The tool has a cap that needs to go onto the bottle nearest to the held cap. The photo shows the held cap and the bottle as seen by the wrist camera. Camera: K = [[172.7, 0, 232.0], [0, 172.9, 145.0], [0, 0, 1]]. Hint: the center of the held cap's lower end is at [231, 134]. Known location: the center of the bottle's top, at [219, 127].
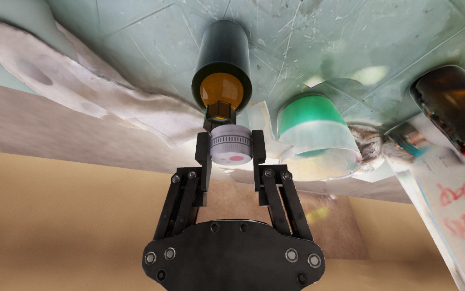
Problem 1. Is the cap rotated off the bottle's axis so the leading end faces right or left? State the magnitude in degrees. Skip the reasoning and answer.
2 degrees left

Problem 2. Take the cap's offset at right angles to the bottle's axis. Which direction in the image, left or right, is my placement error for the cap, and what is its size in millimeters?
Right, 8.5 mm

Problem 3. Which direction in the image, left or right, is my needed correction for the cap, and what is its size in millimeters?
Left, 8.5 mm

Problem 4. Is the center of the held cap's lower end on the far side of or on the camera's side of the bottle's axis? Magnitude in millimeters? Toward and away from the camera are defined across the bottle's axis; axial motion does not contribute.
1.7 mm to the far side

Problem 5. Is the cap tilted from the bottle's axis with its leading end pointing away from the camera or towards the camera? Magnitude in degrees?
10 degrees towards

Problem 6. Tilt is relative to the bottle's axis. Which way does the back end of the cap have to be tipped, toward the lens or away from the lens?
Toward the lens

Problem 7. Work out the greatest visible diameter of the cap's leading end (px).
41

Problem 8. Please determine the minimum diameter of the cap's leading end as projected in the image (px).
19

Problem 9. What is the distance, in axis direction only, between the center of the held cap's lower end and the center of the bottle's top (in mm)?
5.0

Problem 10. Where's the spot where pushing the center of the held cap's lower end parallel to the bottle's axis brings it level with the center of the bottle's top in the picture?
[231, 129]

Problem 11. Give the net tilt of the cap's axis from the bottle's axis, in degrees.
10
